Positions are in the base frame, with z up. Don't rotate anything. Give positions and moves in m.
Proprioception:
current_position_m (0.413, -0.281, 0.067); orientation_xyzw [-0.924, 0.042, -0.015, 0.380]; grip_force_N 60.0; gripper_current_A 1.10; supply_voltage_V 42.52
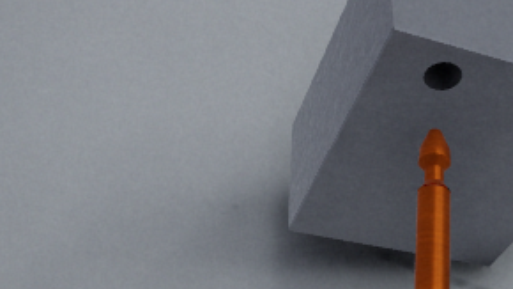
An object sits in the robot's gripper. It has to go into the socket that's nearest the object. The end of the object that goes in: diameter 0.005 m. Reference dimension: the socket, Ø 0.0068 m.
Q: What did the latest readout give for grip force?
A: 60.0 N
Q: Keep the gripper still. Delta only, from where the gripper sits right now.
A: (0.000, 0.000, 0.000)
